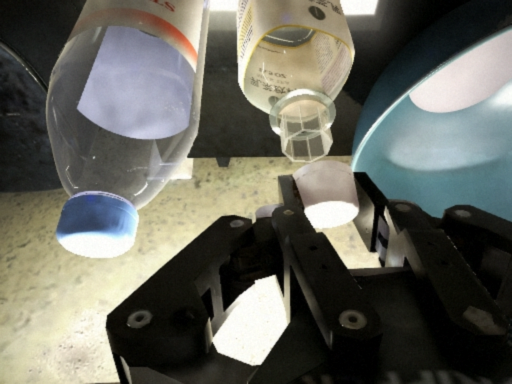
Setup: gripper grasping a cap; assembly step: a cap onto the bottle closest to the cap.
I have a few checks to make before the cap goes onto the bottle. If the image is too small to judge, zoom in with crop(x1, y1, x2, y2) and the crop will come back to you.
crop(210, 110, 360, 260)
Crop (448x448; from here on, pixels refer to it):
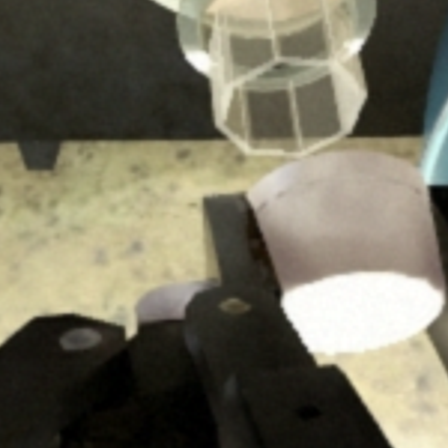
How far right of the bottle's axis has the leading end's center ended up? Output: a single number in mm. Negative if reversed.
4.3
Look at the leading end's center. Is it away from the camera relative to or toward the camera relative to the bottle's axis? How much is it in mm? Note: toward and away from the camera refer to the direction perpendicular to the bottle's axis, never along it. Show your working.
Leading end at x=333, y=203, bottle at x=289, y=110
Gap along the axis ≈ 11.1 mm
Pushed straight on, it lands at x=323, y=149
Its miss has a component of 45.0 px away from the camera
Scale that way ≈ 4.03 px/mm
Offset = 45.0 / 4.03 = 11.2 mm
Final answer: 11.2 mm away
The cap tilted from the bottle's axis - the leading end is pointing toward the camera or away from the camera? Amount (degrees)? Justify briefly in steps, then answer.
If it were straight, the cap would be seen about 54° from end-on
It's seen about 58° from end-on
Its tail end leans 58 - 54 = 4° away from the camera, so its leading end points toward the camera
Final answer: 4 degrees toward
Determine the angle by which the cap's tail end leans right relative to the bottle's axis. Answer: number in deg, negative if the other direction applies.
-1
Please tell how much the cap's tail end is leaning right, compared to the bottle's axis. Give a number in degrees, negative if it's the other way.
-1
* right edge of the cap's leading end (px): x=427, y=189
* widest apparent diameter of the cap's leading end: 188 px
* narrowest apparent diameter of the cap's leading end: 97 px
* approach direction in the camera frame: [-0.03, -0.82, 0.57]
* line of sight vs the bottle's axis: 49 degrees
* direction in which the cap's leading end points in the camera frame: [-0.04, -0.86, 0.51]
